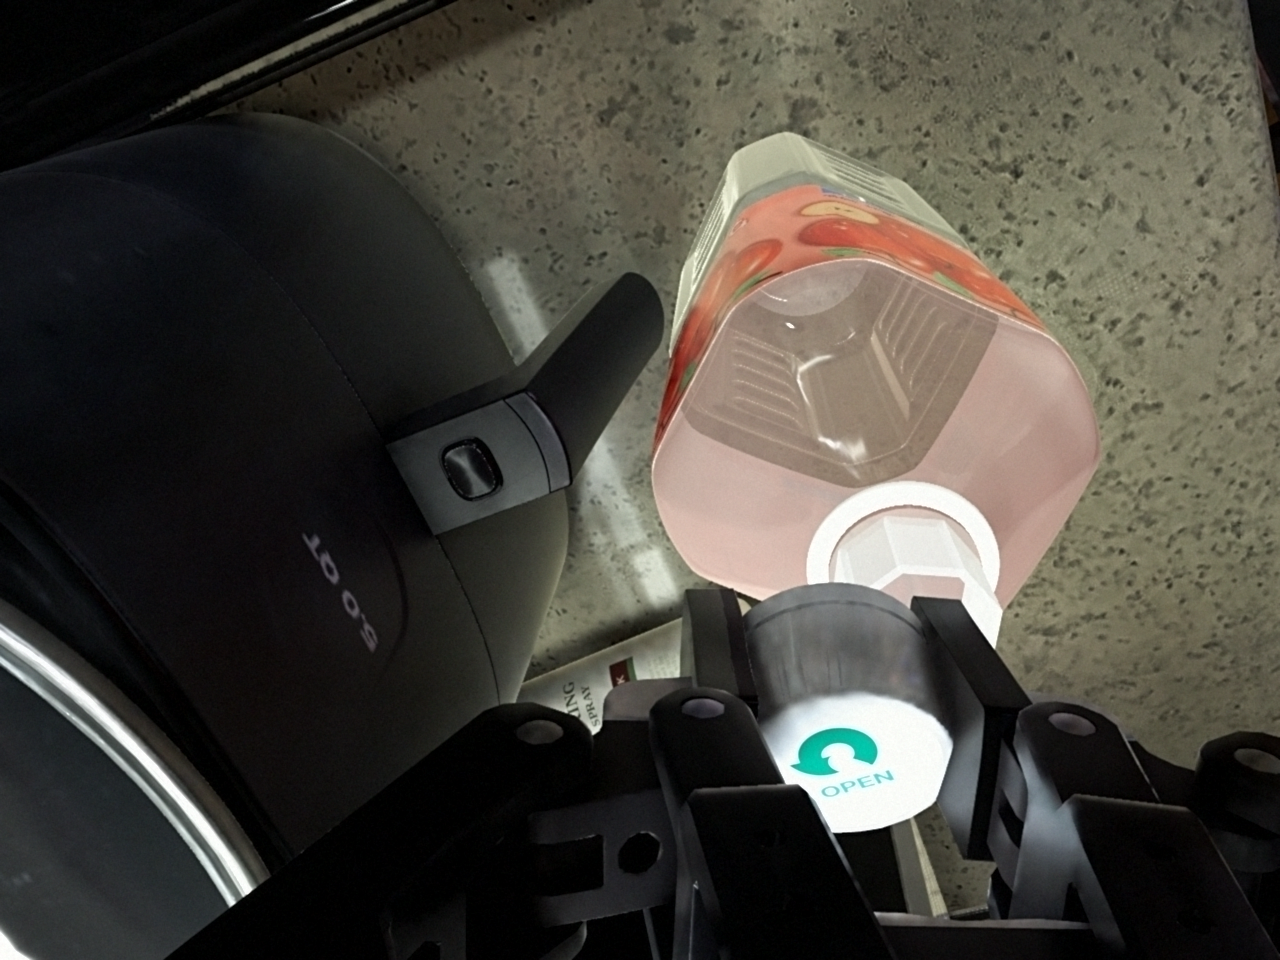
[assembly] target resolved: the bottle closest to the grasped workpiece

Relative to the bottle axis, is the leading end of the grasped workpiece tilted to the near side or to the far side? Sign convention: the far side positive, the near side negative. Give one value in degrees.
-12
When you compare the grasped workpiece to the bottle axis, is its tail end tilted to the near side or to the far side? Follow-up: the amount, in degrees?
12° to the far side
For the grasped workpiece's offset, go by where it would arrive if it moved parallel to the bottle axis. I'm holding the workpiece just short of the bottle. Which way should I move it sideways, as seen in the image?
Right.
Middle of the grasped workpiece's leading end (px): (824, 658)
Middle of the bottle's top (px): (921, 633)
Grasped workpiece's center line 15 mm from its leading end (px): (836, 735)
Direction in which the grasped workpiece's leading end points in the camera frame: [0.03, -0.59, 0.81]
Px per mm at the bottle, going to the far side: 5.4
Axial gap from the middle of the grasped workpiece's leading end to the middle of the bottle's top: 0.0066 m
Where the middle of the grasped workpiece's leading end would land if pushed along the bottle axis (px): (820, 635)
